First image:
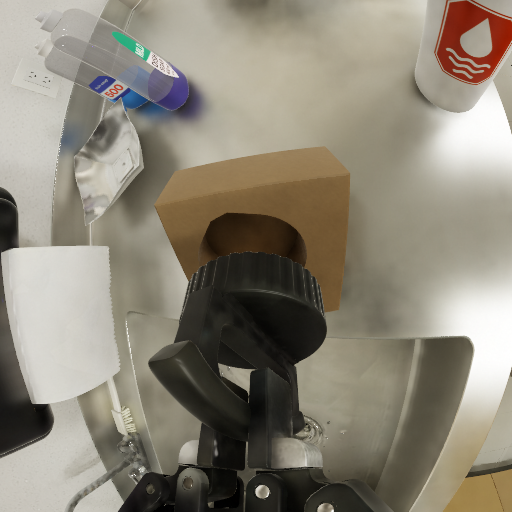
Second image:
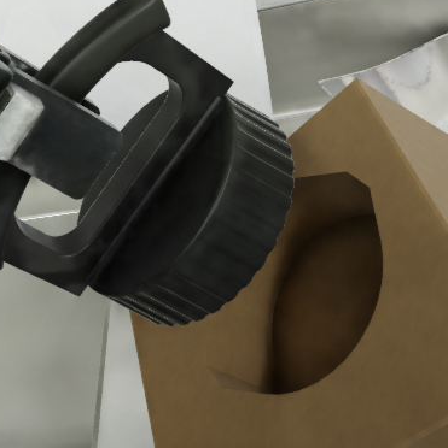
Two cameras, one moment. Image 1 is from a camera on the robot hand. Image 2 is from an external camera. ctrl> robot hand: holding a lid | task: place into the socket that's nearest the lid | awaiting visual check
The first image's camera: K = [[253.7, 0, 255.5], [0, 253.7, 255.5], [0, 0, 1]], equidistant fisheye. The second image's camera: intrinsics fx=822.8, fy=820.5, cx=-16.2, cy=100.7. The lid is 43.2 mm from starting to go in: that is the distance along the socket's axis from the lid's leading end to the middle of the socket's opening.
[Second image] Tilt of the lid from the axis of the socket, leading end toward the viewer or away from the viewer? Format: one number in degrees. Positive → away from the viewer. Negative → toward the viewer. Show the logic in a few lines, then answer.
Leading end at (203, 215)
30 mm back along its center line: (123, 169)
If it were straight, that would be at (123, 175)
The difference has a component of 2.5 px away from the viewer
At about 1.85 px/mm, that's 2.5 / 1.85 = 1.4 mm
Its back end leans asin(1.4 / 30) = 3° that way, so its leading end points toward the viewer
=> -3
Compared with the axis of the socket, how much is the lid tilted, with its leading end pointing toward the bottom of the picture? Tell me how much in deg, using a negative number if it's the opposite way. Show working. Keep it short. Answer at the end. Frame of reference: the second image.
Leading end at (203, 215)
30 mm back along its center line: (123, 169)
If it were straight, that would be at (123, 175)
The difference has a component of 5.7 px toward the top of the picture
At about 3.53 px/mm, that's 5.7 / 3.53 = 1.6 mm
Its back end leans asin(1.6 / 30) = 3° that way, so its leading end points toward the bottom of the picture
=> 3
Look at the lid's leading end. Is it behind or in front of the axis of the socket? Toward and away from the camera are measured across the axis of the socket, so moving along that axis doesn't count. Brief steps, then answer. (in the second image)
The second image: leading end at (203, 215), socket at (284, 280)
The first image: leading end at (253, 303), socket at (253, 261)
Let g be the gap along the axis, d the offset away from the second image's camera, and s the offset downward in the second image
s ≈ -7.3 mm
In the second image it looks 27.4 mm out along the axis: 0.73 g + 0.68 d + 0.01 s = 27.4
In the first image it looks -0.5 mm across the axis (right is positive): -0.74 d + 0.68 s = -0.5
Solving: g = 43.3 mm, d = -6.0 mm
=> in front
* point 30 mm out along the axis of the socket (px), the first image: (254, 295)
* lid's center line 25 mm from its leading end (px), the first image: (251, 346)
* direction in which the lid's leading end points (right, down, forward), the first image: [0.04, -0.64, 0.77]
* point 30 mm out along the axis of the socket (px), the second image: (213, 247)
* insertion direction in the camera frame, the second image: [0.84, 0.42, 0.34]
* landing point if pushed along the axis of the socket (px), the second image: (306, 266)
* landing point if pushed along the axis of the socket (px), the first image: (251, 249)
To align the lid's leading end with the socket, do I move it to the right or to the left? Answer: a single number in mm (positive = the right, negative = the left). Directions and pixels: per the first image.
0.5
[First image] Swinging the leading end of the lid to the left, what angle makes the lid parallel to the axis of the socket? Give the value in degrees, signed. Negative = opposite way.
4
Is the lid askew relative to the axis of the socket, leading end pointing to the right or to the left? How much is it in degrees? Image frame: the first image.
4° right
